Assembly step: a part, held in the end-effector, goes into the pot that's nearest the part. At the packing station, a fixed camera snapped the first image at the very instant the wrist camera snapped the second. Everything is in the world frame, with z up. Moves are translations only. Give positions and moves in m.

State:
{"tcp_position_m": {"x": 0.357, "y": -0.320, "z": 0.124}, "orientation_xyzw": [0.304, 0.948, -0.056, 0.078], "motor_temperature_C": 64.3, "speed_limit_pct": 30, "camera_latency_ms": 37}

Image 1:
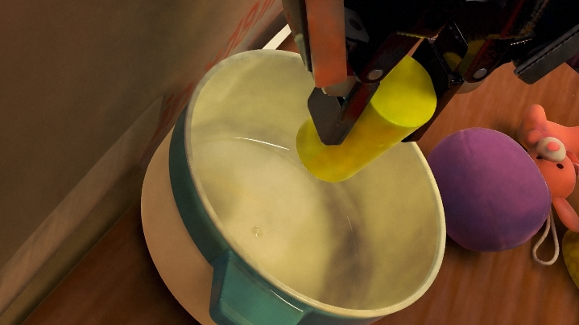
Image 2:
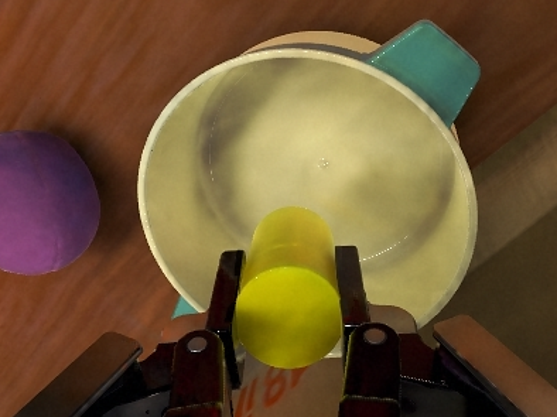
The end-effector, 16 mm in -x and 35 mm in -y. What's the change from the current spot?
{"x": -0.016, "y": -0.035, "z": 0.000}

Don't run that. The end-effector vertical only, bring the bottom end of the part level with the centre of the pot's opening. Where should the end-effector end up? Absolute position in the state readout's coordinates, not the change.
{"x": 0.357, "y": -0.320, "z": 0.120}
